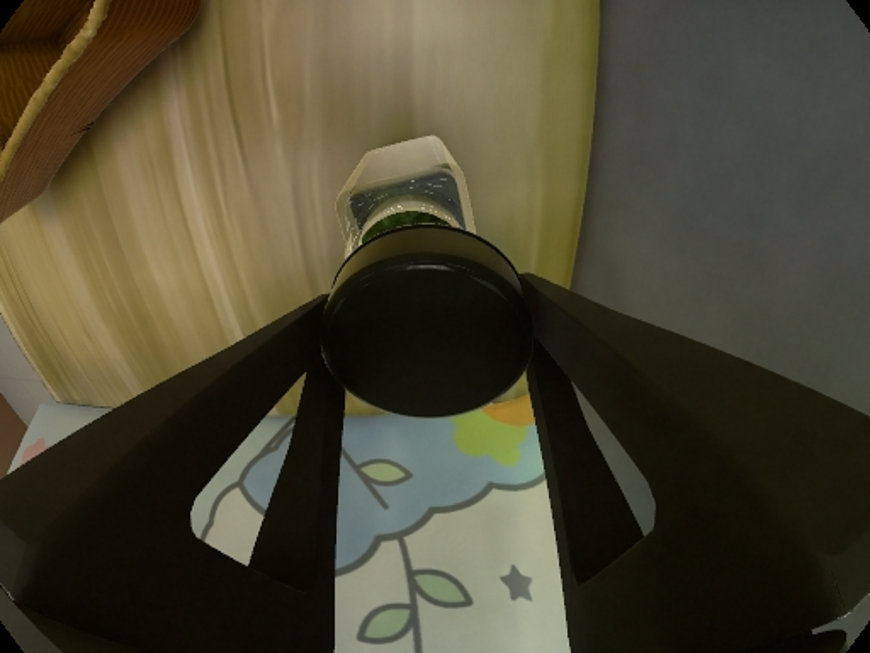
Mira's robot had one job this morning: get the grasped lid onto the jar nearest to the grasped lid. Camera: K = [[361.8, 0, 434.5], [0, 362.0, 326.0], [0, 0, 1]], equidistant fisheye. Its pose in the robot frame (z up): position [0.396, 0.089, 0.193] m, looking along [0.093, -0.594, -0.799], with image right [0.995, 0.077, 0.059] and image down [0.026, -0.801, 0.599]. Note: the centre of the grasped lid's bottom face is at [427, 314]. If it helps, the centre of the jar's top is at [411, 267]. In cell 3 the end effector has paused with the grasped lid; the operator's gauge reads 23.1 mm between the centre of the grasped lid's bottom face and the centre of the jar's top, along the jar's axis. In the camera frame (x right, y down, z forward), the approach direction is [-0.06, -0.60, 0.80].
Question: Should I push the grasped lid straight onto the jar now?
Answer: No. Tilt the grasped lid's rear end 3° to the right and 2° toward the viewer, pivoting on its leading end. Shift the grasped lid 4 mm to the left. Then slide it straight on.
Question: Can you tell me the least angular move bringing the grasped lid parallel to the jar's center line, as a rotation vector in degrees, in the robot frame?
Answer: [-2, 3, 0]
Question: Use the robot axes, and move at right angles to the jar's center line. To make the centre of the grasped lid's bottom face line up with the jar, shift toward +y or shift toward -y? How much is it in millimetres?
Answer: 0 mm
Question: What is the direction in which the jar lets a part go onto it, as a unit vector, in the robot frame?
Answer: [0.00, 0.00, -1.00]
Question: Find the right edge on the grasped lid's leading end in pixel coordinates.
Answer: [524, 314]
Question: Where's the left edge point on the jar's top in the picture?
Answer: [343, 270]
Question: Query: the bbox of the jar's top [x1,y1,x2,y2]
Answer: [343, 201, 479, 322]
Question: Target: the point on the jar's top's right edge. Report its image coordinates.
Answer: [479, 264]
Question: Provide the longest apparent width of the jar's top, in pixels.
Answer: 136
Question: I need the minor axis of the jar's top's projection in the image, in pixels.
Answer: 120
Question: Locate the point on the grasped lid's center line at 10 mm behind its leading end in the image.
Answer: [426, 345]
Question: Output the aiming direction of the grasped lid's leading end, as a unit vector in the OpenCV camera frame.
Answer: [0.00, -0.63, 0.78]
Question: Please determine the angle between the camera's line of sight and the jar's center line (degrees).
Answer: 27
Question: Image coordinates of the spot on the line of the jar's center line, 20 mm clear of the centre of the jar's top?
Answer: [411, 307]
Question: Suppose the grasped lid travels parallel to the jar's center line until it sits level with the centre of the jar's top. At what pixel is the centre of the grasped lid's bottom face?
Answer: [424, 266]
